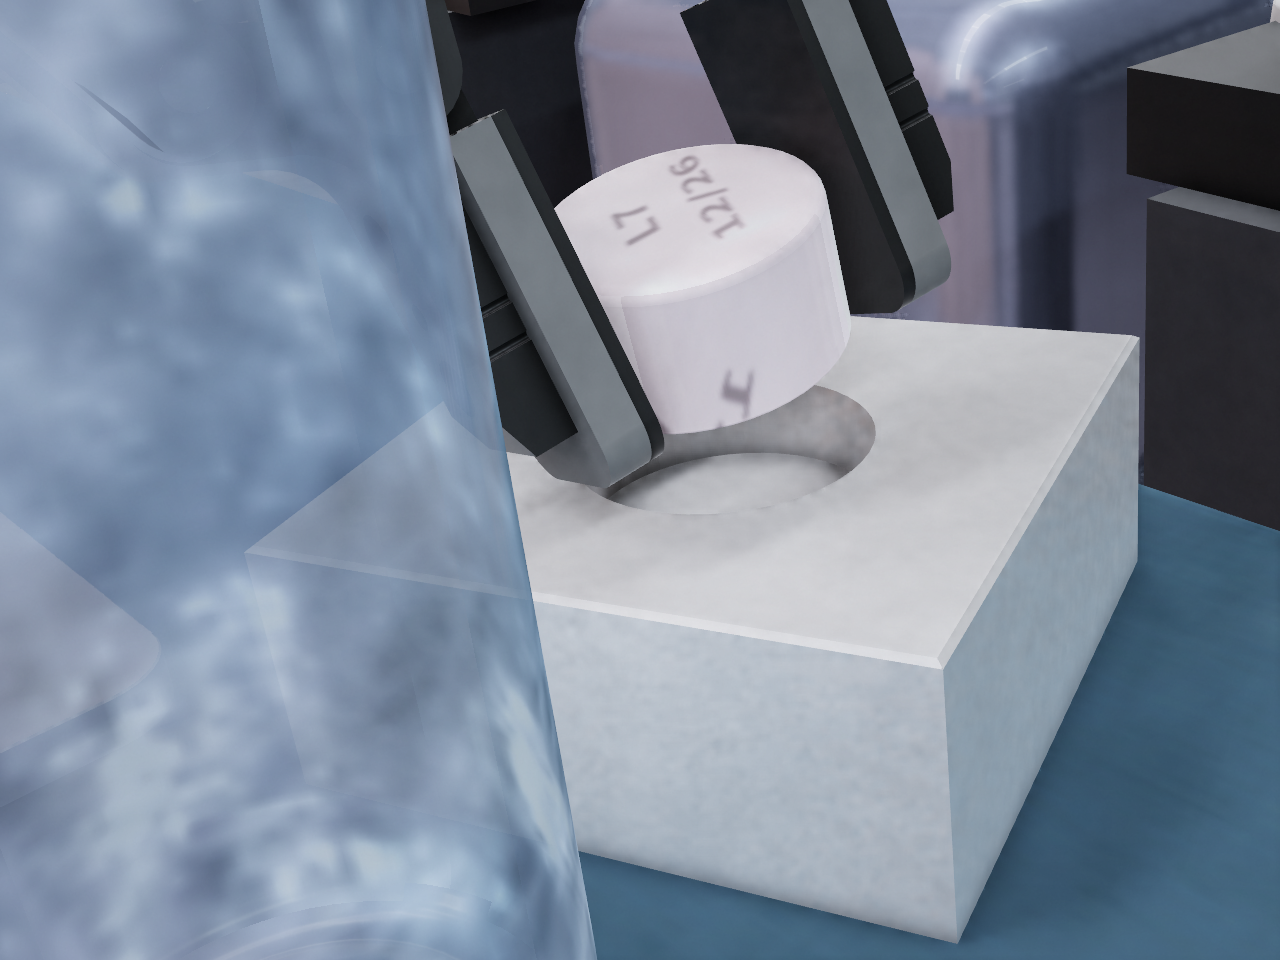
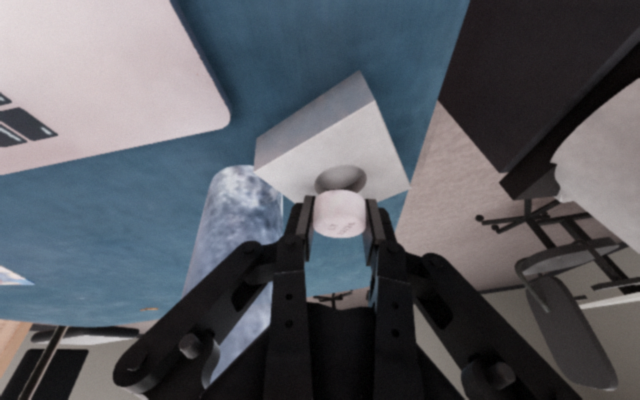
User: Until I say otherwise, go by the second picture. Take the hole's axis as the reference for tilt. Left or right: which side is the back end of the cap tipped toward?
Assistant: Left
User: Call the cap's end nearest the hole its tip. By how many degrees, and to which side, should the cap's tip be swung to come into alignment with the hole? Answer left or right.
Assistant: 11 degrees, left
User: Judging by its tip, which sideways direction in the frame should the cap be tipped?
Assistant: Left
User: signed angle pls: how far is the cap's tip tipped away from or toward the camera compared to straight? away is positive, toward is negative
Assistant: -3°
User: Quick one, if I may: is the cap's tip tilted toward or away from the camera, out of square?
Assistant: Toward
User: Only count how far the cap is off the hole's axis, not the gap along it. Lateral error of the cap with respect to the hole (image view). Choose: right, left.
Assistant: Left
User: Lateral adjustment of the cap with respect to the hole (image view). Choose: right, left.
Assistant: Right
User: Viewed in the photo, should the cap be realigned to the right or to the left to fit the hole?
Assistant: Right
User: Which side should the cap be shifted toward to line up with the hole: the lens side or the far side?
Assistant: the lens side
